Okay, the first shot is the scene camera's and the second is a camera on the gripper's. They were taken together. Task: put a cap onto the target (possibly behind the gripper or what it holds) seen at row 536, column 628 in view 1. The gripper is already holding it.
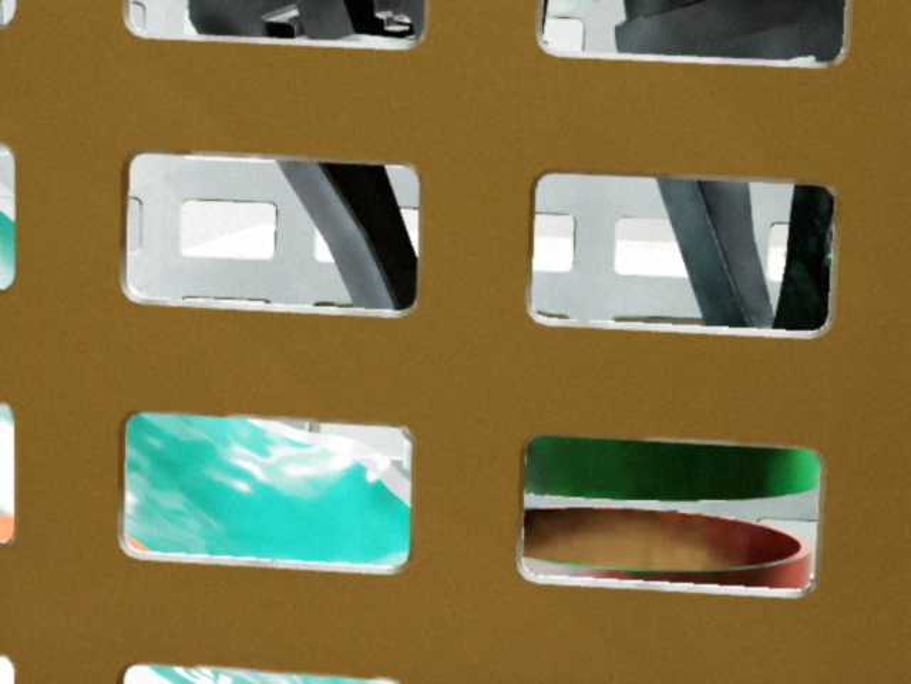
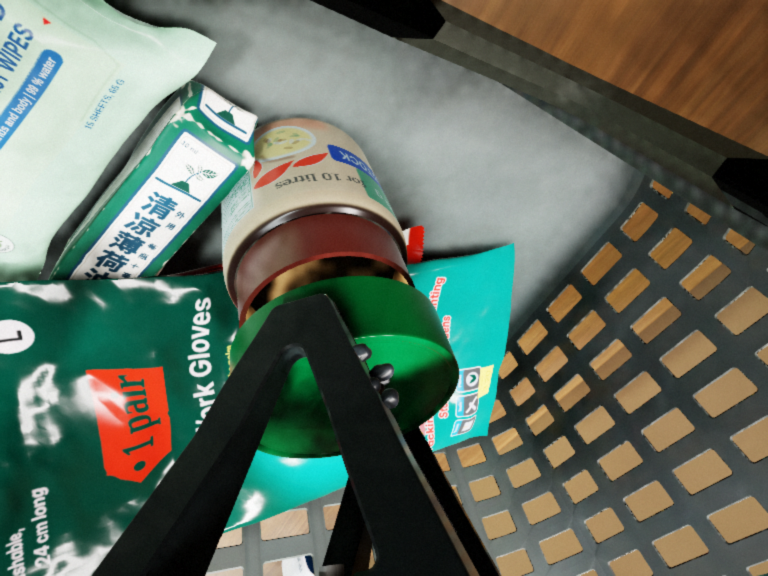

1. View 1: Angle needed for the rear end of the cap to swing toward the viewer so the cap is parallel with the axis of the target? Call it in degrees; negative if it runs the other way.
1
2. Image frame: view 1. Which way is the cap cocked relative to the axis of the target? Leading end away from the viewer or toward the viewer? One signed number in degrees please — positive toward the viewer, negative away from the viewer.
1
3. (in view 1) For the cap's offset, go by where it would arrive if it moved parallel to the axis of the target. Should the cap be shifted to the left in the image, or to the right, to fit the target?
It should be shifted to the right.
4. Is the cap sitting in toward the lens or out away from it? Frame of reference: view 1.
in
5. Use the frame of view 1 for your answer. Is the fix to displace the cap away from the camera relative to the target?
Yes
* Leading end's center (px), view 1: (611, 472)
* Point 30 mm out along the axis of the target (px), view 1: (636, 352)
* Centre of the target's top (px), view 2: (332, 319)
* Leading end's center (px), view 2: (339, 350)
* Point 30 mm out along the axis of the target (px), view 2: (352, 397)
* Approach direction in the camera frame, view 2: [-0.27, -0.71, 0.65]
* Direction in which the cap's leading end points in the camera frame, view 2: [-0.25, -0.71, 0.66]
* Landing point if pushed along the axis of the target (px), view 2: (333, 325)
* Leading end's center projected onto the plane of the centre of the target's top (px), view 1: (608, 536)
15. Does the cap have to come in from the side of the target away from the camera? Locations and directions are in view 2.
Yes
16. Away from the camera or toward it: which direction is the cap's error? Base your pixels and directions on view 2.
Away from the camera.
